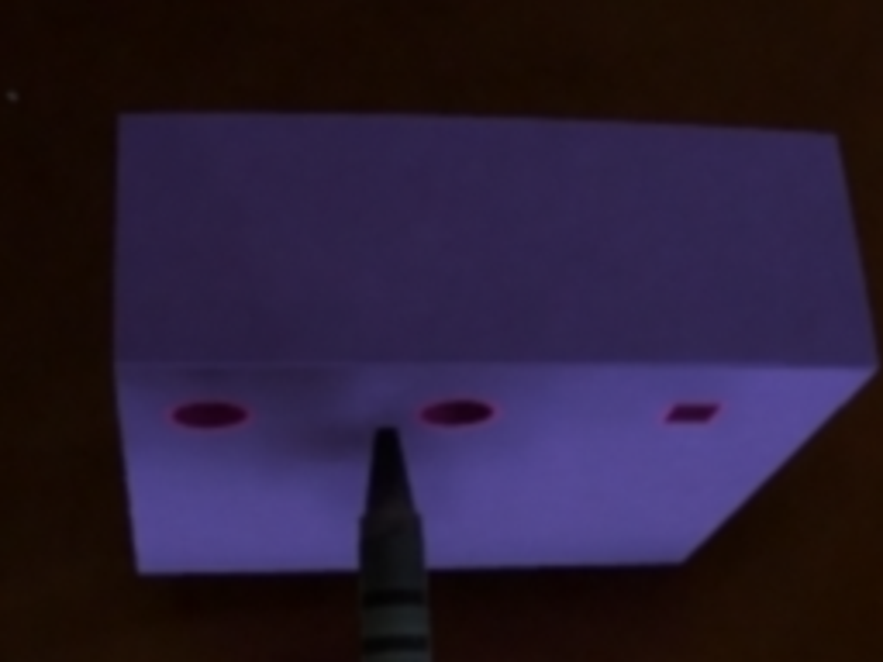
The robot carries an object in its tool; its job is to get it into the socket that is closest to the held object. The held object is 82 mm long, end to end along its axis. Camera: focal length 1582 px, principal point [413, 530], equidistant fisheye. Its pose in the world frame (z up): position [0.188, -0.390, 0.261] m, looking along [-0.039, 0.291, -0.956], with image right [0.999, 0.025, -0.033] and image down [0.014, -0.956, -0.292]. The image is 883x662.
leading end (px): [386, 425]
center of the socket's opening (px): [457, 413]
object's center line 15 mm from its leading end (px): [391, 541]
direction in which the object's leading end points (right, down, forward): [-0.05, -0.96, 0.27]
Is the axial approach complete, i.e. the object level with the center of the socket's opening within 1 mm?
yes
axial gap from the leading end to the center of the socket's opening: 0 mm
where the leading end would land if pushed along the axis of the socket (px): [386, 424]
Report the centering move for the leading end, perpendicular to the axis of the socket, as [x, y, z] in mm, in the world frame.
[8.9, 0.7, 2.0]
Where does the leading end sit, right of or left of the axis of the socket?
left
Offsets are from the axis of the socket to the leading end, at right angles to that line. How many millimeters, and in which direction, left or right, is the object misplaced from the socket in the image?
9 mm, left
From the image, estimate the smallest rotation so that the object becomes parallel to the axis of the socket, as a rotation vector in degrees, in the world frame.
[-1, 0, 1]
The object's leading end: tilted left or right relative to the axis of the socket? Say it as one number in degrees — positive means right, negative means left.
+1
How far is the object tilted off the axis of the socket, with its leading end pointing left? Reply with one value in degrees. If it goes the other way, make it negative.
-1
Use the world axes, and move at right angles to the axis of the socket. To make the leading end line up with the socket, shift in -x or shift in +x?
+x
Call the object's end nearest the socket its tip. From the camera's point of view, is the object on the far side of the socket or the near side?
The far side
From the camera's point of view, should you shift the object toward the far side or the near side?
The near side
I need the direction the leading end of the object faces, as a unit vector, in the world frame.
[-0.07, 1.00, 0.02]
